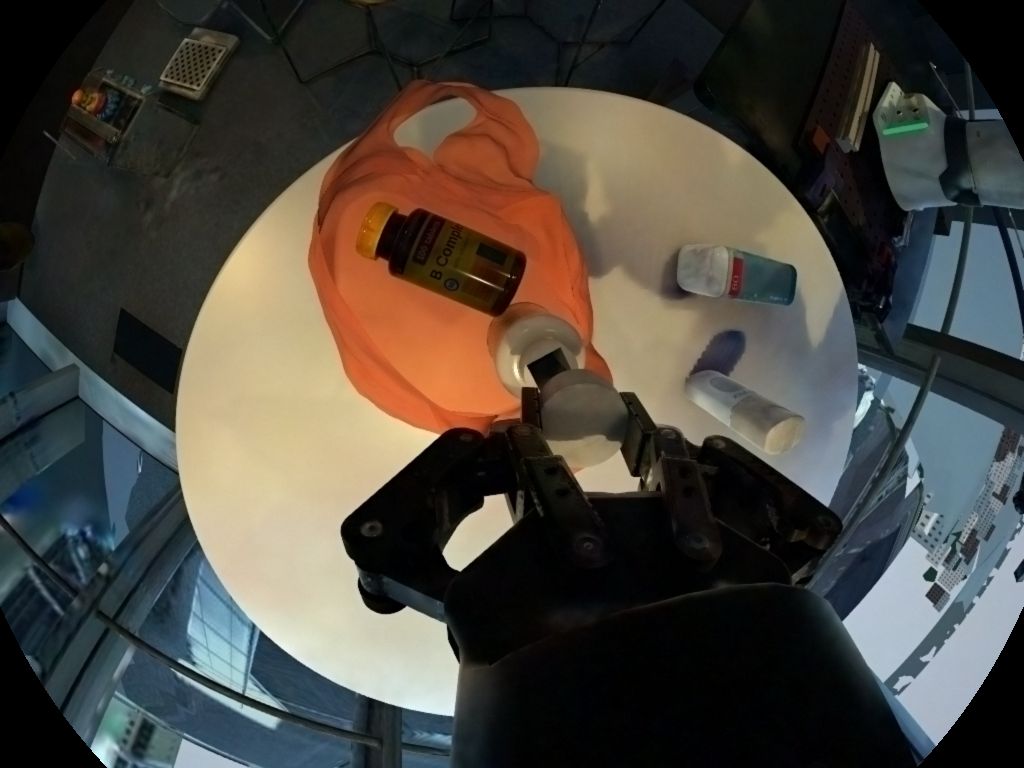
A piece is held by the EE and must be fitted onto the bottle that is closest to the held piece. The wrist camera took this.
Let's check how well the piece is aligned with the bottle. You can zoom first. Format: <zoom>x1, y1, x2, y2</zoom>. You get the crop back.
<zoom>520, 310, 670, 460</zoom>
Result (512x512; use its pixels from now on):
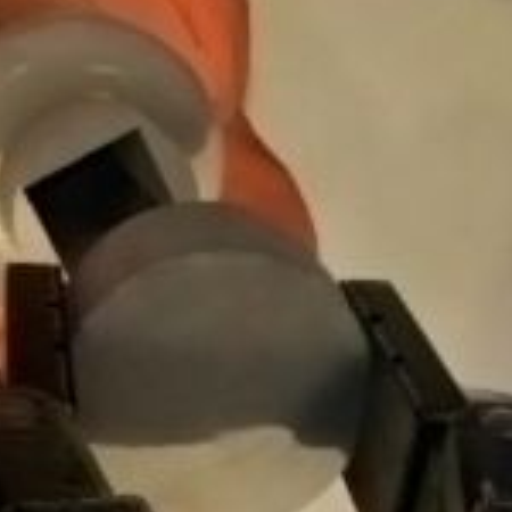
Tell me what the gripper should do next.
Swing the piece's tail end 10° right and 3° up in the image, pivoting on its leading end. Move the piece 0.0039 m up in the image. Then slide it straight on.
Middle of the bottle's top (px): [108, 212]
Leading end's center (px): [196, 336]
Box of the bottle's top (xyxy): [13, 119, 199, 303]
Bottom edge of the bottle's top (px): [105, 303]
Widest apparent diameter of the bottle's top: 193 px
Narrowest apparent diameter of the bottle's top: 178 px
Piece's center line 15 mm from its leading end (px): [211, 390]
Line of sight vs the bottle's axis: 22°
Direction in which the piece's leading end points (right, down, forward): [0.02, -0.38, 0.93]
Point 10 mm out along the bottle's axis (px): [124, 231]
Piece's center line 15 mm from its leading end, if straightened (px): [233, 383]
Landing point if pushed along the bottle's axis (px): [115, 235]
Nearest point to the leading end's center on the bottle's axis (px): [188, 309]
